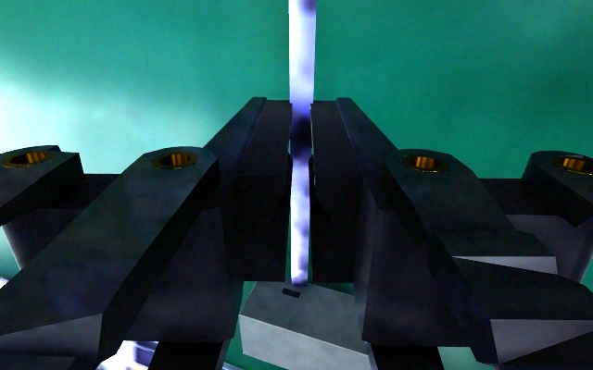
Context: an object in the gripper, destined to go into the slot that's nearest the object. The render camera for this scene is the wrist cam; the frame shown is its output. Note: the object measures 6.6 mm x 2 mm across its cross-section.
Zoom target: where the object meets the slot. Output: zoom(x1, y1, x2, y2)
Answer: zoom(260, 230, 360, 330)
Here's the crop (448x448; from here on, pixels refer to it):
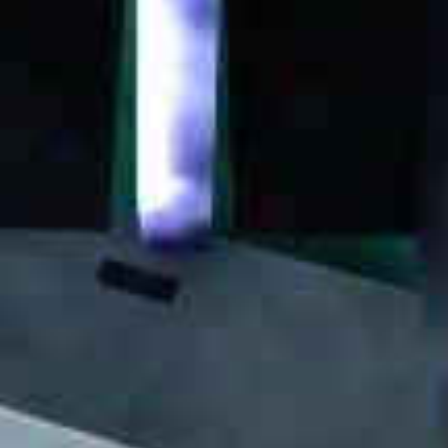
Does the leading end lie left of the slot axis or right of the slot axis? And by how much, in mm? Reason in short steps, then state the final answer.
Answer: Leading end at [175, 244], slot at [138, 281]
Gap along the axis ≈ 0.6 mm
Pushed straight in, it lands at [175, 248]
Its miss has a component of 36.0 px right
Scale that way ≈ 10.71 px/mm
Offset = 36.0 / 10.71 = 3.4 mm
=> Right, 3.4 mm
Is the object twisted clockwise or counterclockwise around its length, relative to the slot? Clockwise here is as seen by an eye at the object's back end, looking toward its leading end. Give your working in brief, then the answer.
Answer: Across its leading end, its midline runs from [140, 243] to [210, 245]
Matched to the slot, that would run from [142, 235] to [209, 253]
So it's rolled about 16° counterclockwise
=> Counterclockwise
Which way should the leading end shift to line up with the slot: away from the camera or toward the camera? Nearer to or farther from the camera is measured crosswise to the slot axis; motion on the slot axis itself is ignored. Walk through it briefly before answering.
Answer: Leading end at [175, 244], slot at [138, 281]
Gap along the axis ≈ 0.6 mm
Pushed straight in, it lands at [175, 248]
Its miss has a component of 34.2 px away from the camera
Scale that way ≈ 8.89 px/mm
Offset = 34.2 / 8.89 = 3.8 mm
=> Toward
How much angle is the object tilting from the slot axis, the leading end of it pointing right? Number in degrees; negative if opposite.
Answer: 1
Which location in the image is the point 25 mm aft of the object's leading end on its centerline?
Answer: [177, 56]
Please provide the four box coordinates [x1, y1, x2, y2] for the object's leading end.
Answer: [139, 234, 210, 254]
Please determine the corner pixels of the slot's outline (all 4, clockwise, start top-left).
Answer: [105, 258], [180, 280], [171, 304], [95, 282]
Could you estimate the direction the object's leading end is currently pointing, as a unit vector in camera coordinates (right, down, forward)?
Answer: [0.00, 0.80, 0.59]
